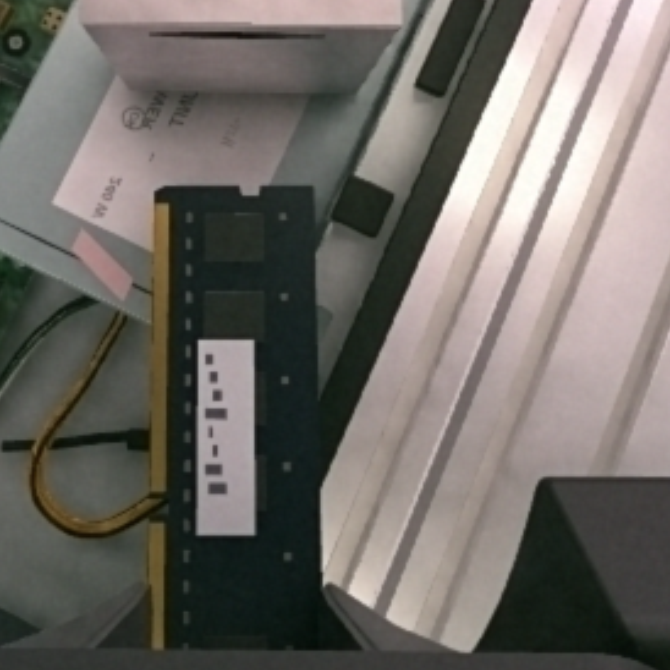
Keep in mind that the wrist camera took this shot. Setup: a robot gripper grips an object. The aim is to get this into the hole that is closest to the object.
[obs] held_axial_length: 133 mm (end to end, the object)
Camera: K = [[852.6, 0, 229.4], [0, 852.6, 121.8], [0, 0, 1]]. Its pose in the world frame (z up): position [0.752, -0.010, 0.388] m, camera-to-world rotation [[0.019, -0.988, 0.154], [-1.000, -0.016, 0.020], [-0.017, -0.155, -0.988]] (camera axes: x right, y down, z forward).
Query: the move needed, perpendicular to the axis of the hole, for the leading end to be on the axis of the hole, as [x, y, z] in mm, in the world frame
[0.0, -0.1, 14.8]

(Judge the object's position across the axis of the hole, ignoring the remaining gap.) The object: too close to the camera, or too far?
Too far

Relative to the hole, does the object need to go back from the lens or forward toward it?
Forward toward the lens, 15 mm.

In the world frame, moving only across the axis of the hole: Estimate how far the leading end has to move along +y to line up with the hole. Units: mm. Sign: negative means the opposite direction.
0

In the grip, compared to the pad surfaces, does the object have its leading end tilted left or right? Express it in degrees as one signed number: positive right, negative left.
0

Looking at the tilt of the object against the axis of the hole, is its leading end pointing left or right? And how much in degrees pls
Left, 1 degree

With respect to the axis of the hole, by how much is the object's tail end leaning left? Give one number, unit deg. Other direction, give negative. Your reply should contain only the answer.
-1

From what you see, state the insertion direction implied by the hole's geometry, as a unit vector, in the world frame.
[1.00, 0.00, 0.00]

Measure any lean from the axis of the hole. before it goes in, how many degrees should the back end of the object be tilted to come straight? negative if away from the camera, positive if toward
-3°

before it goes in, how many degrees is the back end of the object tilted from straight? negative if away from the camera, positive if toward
+3°
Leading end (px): x=234, y=185
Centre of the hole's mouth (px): x=236, y=35
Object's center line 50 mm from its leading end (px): x=234, y=467
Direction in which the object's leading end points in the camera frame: [0.00, -0.98, 0.20]
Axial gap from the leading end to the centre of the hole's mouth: 25 mm
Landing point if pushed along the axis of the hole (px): x=236, y=54
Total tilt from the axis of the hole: 3 degrees
